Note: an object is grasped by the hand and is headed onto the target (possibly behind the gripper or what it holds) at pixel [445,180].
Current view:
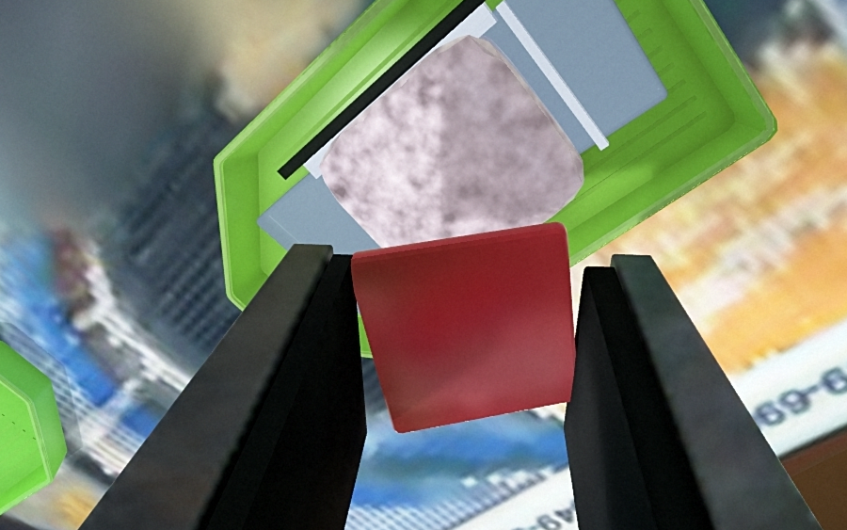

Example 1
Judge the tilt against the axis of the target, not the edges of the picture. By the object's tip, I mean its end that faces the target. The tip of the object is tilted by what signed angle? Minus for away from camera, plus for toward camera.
-3°

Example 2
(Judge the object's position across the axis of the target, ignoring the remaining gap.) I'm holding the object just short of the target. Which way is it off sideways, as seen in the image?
Right.

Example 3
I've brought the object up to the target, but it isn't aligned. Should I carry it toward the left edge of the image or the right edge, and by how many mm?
The left edge, 9.9 mm

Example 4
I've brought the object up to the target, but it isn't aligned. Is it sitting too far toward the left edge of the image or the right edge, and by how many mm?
The right edge, 9.9 mm

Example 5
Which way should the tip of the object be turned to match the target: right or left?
Right
